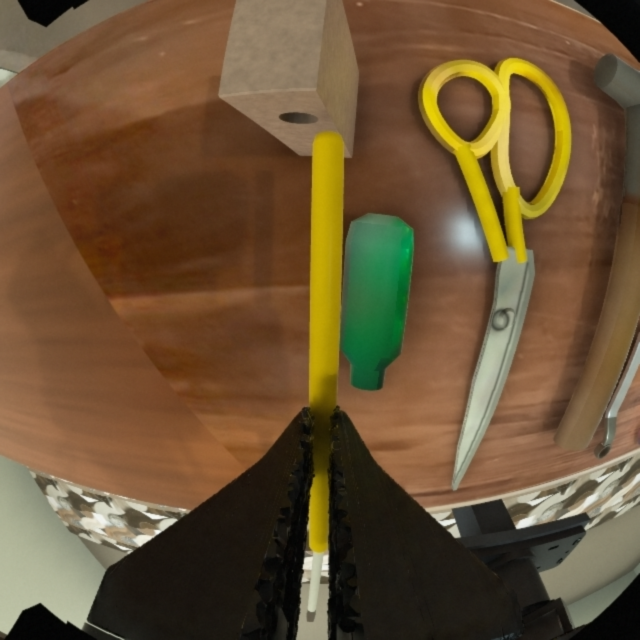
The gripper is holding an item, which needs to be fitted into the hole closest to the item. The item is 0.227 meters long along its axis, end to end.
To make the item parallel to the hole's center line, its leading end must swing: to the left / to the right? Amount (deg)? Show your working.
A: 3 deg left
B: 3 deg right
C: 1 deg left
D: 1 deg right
Leading end at [328, 133]
50 mm back along its center line: [322, 322]
If it were straight, that would be at [312, 318]
The difference has a component of 9.2 px to the right
At about 3.71 px/mm, that's 9.2 / 3.71 = 2.5 mm
Its rear end leans asin(2.5 / 50) = 3° that way, so its leading end points to the left
So: B
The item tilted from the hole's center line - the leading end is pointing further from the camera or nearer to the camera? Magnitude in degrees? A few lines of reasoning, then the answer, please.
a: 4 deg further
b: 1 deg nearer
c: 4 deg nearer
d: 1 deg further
Leading end at [328, 133]
50 mm back along its center line: [322, 322]
If it were straight, that would be at [312, 318]
The difference has a component of 4.0 px nearer to the camera
At about 1.15 px/mm, that's 4.0 / 1.15 = 3.5 mm
Its rear end leans asin(3.5 / 50) = 4° that way, so its leading end points further from the camera
So: a
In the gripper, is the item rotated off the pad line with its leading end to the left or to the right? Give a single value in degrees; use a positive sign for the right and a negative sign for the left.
1
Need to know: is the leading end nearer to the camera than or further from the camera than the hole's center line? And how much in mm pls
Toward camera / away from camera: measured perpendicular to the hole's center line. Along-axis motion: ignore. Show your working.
Leading end at [328, 133], hole at [298, 118]
Gap along the axis ≈ 5.8 mm
Pushed straight in, it lands at [330, 113]
Its miss has a component of 7.6 px nearer to the camera
Scale that way ≈ 1.11 px/mm
Offset = 7.6 / 1.11 = 6.8 mm
So: 6.8 mm nearer
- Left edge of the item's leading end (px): [314, 132]
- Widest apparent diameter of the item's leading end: 28 px
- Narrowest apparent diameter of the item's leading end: 9 px
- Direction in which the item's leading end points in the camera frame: [0.03, -0.97, -0.24]
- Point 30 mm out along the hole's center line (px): [289, 220]
